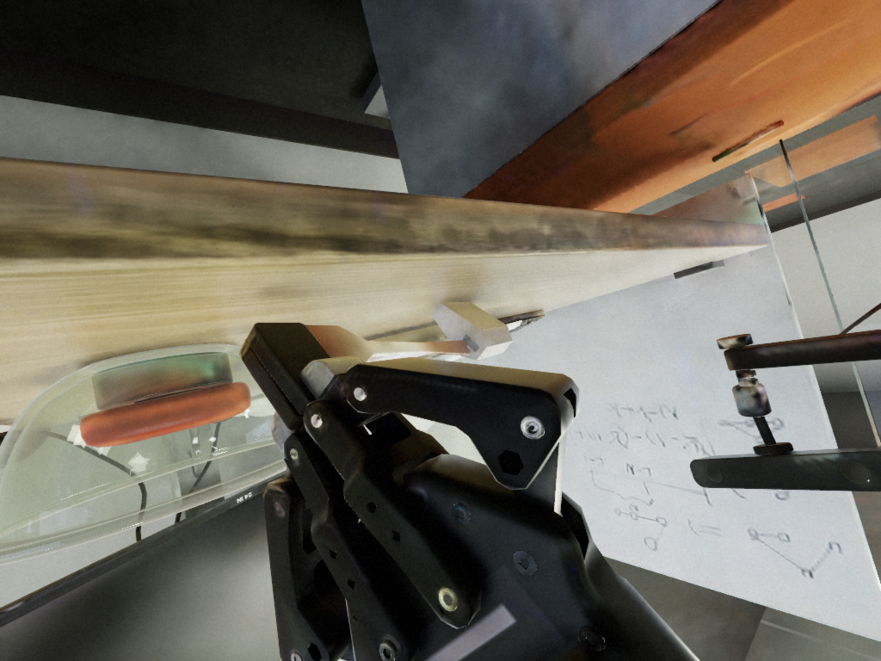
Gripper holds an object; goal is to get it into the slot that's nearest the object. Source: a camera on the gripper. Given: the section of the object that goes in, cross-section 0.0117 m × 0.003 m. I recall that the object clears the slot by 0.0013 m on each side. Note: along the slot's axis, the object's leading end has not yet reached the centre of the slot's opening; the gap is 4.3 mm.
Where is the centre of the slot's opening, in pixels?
(470, 343)

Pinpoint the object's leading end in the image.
(466, 347)

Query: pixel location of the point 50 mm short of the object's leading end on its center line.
(429, 348)

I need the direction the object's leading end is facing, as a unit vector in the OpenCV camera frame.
[0.50, 0.04, 0.86]

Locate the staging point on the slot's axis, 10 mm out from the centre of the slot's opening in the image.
(463, 344)

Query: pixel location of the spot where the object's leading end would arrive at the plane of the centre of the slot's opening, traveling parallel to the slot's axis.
(469, 347)

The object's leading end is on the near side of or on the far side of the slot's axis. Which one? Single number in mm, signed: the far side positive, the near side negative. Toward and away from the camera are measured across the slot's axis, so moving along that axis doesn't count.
2.0

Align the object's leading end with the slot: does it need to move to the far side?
no

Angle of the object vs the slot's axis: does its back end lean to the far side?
no

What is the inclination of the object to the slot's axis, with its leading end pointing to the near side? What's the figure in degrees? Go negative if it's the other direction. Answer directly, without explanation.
-4

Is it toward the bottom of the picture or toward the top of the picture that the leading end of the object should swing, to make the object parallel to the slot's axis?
up

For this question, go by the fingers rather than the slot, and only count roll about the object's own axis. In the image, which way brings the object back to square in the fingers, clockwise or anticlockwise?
anticlockwise

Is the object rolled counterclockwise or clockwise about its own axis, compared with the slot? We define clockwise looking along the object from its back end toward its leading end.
clockwise

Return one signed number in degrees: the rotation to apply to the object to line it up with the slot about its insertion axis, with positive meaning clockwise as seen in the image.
-14

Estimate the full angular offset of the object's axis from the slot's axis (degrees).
7 deg
